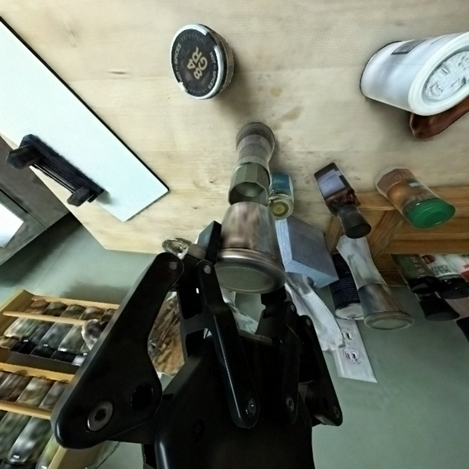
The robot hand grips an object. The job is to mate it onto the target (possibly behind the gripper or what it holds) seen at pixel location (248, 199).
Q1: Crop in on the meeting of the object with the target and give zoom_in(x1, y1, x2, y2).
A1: zoom_in(200, 140, 350, 290)
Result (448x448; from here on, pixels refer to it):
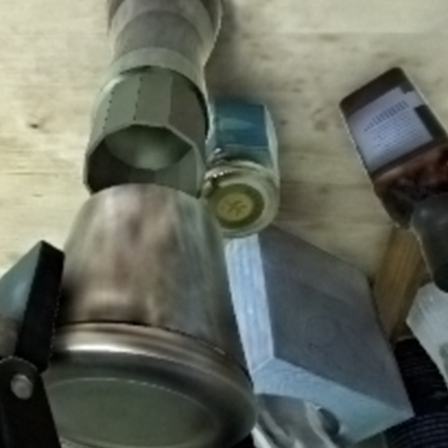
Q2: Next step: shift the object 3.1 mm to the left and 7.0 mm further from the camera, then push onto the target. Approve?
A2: No. That move goes the wrong way. Swing the object's back end 7.3° nearer to the camera, pivoting on its leading end. Move the object 3.1 mm to the left and 7.0 mm nearer to the camera. Then push it straight on.
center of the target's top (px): (143, 177)
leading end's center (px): (146, 238)
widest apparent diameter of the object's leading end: 152 px
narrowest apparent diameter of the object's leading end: 102 px
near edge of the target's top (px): (149, 119)
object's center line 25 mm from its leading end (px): (138, 302)
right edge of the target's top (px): (205, 183)
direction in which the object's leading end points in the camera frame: [0.14, -0.79, 0.59]
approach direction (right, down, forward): [0.12, -0.71, 0.69]
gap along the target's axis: 24.3 mm
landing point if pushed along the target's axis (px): (150, 194)
